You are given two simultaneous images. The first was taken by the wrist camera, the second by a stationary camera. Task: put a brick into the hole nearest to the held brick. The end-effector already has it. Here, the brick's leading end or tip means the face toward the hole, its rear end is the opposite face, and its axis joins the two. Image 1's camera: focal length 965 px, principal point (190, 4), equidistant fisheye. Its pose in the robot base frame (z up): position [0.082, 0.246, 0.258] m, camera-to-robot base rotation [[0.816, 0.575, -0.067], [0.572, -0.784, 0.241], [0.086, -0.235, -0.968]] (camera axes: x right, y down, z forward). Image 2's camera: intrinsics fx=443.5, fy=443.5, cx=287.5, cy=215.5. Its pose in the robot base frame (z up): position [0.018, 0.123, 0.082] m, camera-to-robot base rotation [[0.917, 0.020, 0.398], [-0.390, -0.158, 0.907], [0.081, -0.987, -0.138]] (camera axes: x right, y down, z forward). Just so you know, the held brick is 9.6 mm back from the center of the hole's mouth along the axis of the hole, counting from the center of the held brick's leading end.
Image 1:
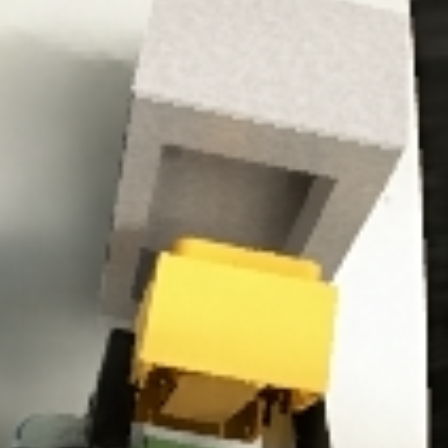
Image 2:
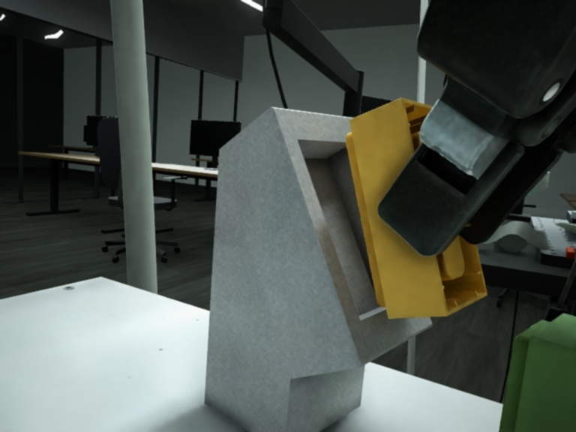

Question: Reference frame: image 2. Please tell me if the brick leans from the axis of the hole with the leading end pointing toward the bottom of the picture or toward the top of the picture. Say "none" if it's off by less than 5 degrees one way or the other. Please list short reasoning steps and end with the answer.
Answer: Leading end at (381, 217)
10 mm back along its center line: (407, 211)
If it were straight, that would be at (405, 206)
The difference has a component of 5.2 px toward the bottom of the picture
At about 3.03 px/mm, that's 5.2 / 3.03 = 1.7 mm
Its rear end leans asin(1.7 / 10) = 10° that way, so its leading end points toward the top of the picture
Final answer: up
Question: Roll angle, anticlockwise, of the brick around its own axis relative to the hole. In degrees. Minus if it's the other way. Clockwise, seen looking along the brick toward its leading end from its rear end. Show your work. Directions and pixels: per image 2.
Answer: Across its leading end, its midline runs from (365, 135) to (398, 301)
Matched to the hole, that would run from (364, 135) to (399, 300)
So it's rolled about 1° clockwise
Final answer: -1
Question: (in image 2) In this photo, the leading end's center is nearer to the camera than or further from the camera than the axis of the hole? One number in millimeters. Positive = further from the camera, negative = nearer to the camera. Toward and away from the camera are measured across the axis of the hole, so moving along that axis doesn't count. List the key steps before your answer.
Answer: Image 2: leading end at (381, 217), hole at (355, 221)
Image 1: leading end at (223, 295), hole at (221, 248)
Let g be the gap along the axis, d the offset away from image 2's camera, and s the offset downward in image 2
s ≈ 2.2 mm
In image 2 it looks 8.9 mm out along the axis: 0.82 g + 0.57 d = 8.9
In image 1 it looks 1.8 mm across the axis (right is positive): 1.0 d + 0.05 s = 1.8
Solving: g = 9.7 mm, d = 1.7 mm
Final answer: 1.7
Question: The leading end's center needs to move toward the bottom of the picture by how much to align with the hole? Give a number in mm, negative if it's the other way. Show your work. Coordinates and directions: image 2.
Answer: Leading end at (381, 217), hole at (355, 221)
Gap along the axis ≈ 9.6 mm
Pushed straight in, it lands at (360, 226)
Its miss has a component of 6.2 px toward the bottom of the picture
Scale that way ≈ 2.79 px/mm
Offset = 6.2 / 2.79 = 2.2 mm
Final answer: -2.2
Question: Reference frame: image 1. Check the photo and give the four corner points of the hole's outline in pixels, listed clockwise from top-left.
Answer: (163, 142), (338, 178), (265, 326), (130, 299)
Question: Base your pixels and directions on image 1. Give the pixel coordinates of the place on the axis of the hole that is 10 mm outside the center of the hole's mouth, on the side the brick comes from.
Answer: (214, 290)
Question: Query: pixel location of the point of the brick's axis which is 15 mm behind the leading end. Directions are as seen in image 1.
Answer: (211, 366)
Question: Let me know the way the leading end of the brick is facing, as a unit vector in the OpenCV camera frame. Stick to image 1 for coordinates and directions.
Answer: [0.16, -0.81, 0.56]
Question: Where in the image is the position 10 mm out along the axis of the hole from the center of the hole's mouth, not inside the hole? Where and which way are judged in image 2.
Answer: (377, 211)
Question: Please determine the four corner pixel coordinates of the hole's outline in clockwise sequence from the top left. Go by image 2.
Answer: (297, 139), (351, 142), (410, 298), (360, 320)
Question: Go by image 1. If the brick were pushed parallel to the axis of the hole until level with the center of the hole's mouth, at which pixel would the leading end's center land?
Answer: (229, 254)
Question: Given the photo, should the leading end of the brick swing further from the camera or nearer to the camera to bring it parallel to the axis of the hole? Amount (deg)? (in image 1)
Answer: 10 degrees further
